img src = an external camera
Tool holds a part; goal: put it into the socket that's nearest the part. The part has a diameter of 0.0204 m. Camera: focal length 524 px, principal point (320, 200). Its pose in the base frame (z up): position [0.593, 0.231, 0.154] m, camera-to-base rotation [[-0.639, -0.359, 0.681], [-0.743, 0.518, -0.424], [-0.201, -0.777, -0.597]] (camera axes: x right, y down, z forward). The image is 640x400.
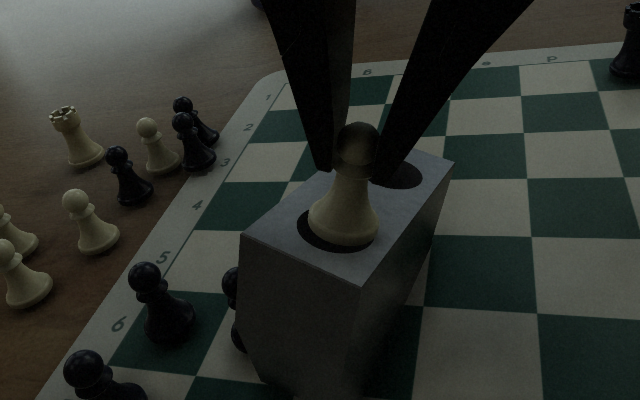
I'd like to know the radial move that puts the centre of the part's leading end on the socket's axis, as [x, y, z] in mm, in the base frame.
[0.2, 2.2, 0.7]

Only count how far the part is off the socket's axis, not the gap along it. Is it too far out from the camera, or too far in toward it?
Too far out from the camera, 1.6 mm.

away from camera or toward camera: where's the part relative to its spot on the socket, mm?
away from camera, 1.6 mm

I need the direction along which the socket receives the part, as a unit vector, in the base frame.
[0.15, 0.30, -0.94]

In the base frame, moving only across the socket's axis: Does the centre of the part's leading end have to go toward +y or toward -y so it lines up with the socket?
+y

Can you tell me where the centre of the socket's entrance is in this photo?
(335, 228)

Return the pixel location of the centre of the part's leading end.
(342, 225)

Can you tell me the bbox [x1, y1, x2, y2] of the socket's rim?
[296, 206, 374, 253]

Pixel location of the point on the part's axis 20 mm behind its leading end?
(354, 165)

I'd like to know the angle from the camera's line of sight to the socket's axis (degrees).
54

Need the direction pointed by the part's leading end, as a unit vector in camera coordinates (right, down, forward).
[-0.13, 0.83, 0.54]

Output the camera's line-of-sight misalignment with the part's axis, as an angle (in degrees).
55

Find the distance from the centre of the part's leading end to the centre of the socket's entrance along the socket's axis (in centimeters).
0.01

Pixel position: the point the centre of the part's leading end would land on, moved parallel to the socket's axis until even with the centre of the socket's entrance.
(342, 226)

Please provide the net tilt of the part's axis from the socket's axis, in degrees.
0
